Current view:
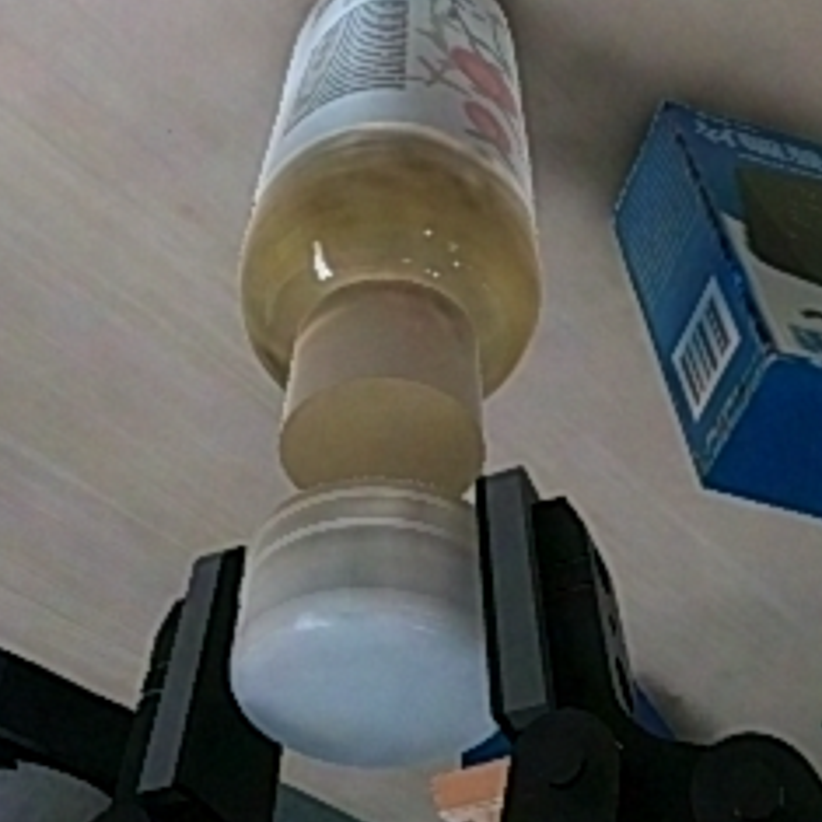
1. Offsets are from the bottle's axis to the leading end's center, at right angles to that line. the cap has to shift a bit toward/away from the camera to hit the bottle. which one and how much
toward, 2.2 mm

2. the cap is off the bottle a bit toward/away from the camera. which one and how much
away, 2.2 mm
